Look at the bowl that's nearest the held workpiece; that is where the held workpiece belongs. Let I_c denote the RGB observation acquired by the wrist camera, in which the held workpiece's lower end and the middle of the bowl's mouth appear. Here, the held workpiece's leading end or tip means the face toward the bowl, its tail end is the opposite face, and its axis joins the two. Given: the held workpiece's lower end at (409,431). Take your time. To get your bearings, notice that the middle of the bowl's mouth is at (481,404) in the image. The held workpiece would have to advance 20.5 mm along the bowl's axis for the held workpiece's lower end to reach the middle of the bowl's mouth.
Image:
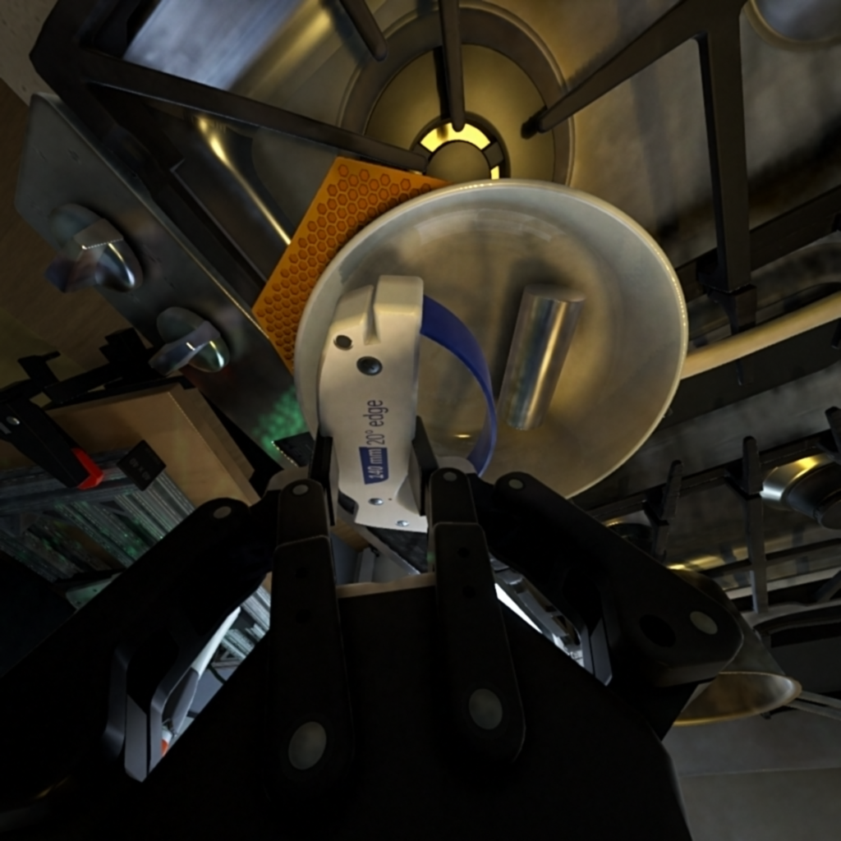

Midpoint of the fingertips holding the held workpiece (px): (372,437)
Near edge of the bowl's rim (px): (479,187)
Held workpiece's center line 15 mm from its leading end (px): (407,461)
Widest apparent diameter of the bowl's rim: 387 px
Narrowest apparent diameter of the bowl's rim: 321 px
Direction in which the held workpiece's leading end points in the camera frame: [0.03, -0.78, 0.63]
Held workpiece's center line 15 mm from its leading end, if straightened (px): (407,455)
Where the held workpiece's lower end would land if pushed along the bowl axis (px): (411,405)
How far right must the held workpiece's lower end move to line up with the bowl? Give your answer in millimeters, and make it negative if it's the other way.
+33.8
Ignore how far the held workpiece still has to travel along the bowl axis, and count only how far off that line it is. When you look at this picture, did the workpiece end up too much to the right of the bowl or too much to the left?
left
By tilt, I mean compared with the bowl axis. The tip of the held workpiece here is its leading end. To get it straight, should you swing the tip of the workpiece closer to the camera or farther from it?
farther
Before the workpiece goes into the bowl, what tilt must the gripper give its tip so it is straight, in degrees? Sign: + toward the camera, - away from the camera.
-14°
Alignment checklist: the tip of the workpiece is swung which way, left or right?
right
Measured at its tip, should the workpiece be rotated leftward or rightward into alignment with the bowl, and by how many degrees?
Leftward, 2°
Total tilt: 14 deg
